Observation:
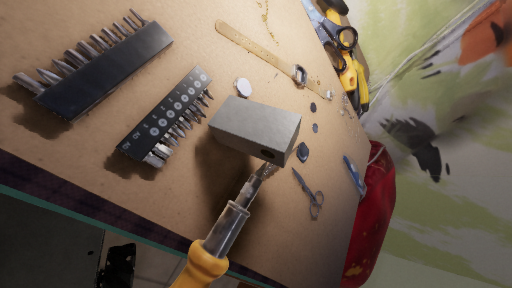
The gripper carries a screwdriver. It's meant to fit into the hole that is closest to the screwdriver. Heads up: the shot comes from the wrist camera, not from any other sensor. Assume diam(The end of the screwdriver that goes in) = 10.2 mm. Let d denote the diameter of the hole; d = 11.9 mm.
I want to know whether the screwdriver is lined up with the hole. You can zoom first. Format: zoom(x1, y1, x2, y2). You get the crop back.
zoom(210, 130, 310, 230)
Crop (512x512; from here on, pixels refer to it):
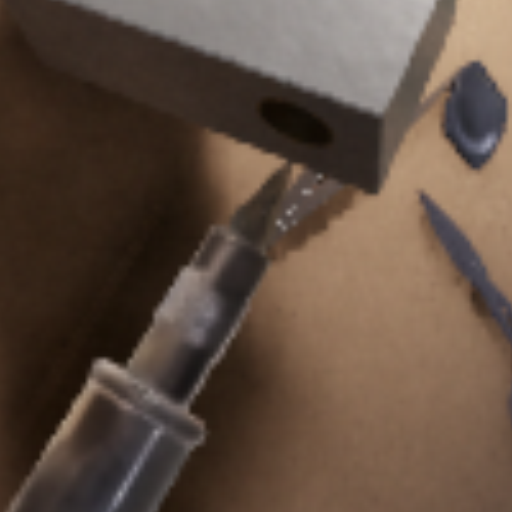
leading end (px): (290, 164)
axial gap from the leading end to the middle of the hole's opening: 3.3 mm
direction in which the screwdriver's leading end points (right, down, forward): [0.52, -0.80, 0.30]
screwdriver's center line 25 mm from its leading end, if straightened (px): (216, 312)

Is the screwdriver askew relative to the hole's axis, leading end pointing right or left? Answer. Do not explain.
right

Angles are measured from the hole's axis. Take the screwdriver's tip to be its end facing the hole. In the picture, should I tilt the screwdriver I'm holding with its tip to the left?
Yes

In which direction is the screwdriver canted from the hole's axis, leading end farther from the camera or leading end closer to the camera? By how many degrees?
7° closer
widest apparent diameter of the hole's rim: 81 px
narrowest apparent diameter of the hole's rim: 32 px
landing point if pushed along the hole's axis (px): (299, 146)
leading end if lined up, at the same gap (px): (285, 142)

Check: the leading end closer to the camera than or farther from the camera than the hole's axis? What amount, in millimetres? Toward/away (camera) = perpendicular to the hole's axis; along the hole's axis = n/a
7.3 mm farther

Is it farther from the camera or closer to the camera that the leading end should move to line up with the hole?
closer
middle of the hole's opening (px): (295, 123)
